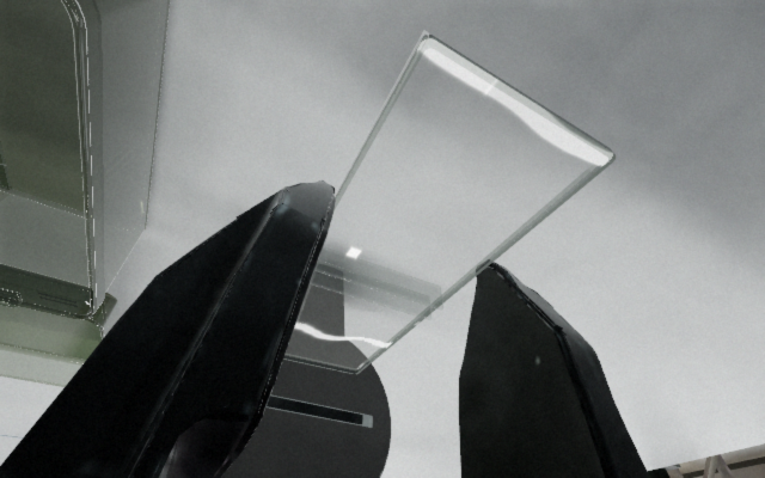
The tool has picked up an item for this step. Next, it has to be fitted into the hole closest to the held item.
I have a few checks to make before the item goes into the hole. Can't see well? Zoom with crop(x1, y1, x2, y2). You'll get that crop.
crop(110, 10, 560, 460)
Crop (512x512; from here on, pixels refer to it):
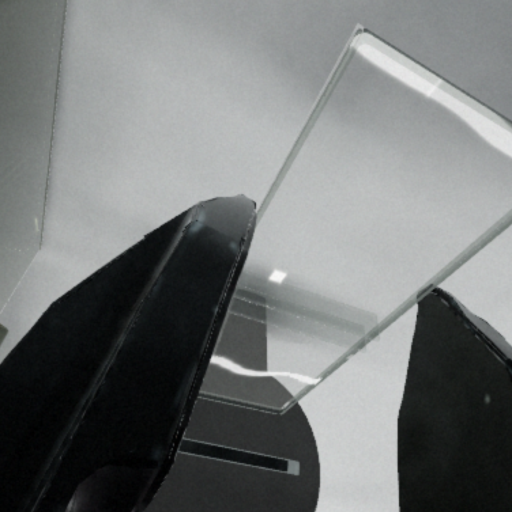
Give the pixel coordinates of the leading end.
(224, 400)
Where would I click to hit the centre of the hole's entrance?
(228, 454)
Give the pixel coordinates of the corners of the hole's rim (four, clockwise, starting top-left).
(163, 434), (288, 460), (287, 472), (160, 447)
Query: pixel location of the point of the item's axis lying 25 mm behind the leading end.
(253, 366)
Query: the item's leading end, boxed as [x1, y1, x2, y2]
[161, 383, 280, 415]
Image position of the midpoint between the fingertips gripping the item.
(342, 249)
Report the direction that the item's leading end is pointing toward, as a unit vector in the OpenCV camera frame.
[-0.47, 0.61, 0.64]
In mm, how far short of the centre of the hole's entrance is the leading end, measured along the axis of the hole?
7.7 mm
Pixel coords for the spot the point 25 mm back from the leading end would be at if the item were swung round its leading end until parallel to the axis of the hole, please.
(256, 363)
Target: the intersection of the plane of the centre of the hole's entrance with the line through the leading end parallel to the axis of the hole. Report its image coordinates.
(216, 410)
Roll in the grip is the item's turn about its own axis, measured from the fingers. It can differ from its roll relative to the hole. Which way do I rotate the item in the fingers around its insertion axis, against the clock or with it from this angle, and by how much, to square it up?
With the clock, 7.6°
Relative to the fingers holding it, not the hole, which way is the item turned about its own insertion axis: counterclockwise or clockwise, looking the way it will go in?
Counterclockwise
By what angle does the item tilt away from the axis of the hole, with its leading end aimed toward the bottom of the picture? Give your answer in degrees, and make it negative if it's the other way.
-2.9
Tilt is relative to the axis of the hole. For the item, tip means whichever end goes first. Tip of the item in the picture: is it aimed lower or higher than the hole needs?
higher
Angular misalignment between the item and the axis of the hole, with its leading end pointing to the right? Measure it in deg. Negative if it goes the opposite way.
1.5
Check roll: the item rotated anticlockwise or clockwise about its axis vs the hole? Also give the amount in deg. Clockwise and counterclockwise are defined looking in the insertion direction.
1.0° anticlockwise
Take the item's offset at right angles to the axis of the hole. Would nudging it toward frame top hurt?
Yes
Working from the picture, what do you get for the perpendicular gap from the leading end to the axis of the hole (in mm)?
14.4
